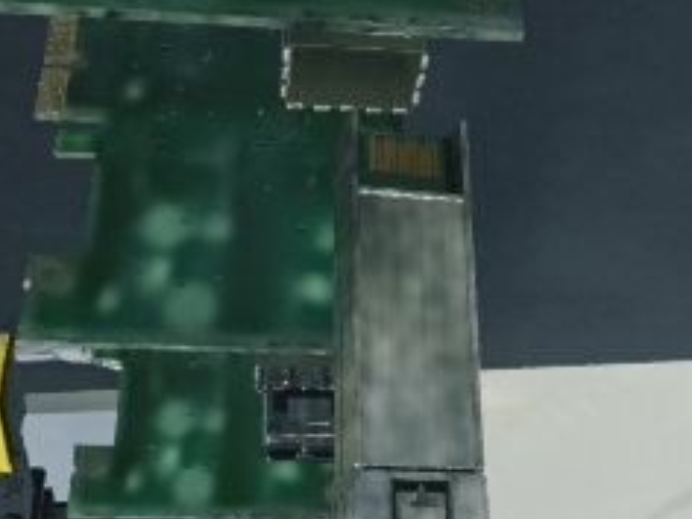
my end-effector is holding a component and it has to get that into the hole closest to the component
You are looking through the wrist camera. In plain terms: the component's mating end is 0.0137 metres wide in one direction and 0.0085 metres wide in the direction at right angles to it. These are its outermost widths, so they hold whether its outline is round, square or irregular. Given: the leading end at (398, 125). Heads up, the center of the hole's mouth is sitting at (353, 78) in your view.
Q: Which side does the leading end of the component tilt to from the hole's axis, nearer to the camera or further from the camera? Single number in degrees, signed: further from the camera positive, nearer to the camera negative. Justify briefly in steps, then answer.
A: If it were straight, the component would be seen about 52° from end-on
It's seen about 63° from end-on
Its rear end leans 63 - 52 = 11° further from the camera, so its leading end points nearer to the camera
So: -11
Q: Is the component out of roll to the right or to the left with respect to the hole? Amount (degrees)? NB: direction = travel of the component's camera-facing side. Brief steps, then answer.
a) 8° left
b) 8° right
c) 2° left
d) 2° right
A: Across its leading end, its midline runs from (340, 119) to (456, 131)
Matched to the hole, that would run from (339, 123) to (458, 128)
So it's rolled about 8° to the right
So: b
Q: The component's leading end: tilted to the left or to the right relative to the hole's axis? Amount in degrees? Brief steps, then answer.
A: Leading end at (398, 125)
30 mm back along its center line: (406, 383)
If it were straight, that would be at (411, 362)
The difference has a component of 5.4 px to the left
At about 9.85 px/mm, that's 5.4 / 9.85 = 0.5 mm
Its rear end leans asin(0.5 / 30) = 1° that way, so its leading end points to the right
So: 1° right
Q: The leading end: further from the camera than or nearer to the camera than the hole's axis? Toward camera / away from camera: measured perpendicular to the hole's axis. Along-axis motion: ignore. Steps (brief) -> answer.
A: Leading end at (398, 125), hole at (353, 78)
Gap along the axis ≈ 1.3 mm
Pushed straight in, it lands at (398, 117)
Its miss has a component of 40.4 px further from the camera
Scale that way ≈ 5.75 px/mm
Offset = 40.4 / 5.75 = 7.0 mm
So: Further
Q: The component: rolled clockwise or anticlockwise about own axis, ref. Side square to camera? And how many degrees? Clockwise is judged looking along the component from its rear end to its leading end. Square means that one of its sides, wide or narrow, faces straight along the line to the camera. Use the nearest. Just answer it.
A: 17° clockwise
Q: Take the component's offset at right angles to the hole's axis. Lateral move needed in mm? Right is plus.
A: -4.9 mm
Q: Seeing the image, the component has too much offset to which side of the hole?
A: The right
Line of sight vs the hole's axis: 49°
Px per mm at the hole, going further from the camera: 6.0
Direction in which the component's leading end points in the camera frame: [-0.01, -0.93, 0.38]
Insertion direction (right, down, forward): [-0.02, -0.84, 0.55]
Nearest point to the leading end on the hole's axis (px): (353, 87)
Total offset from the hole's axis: 8.6 mm
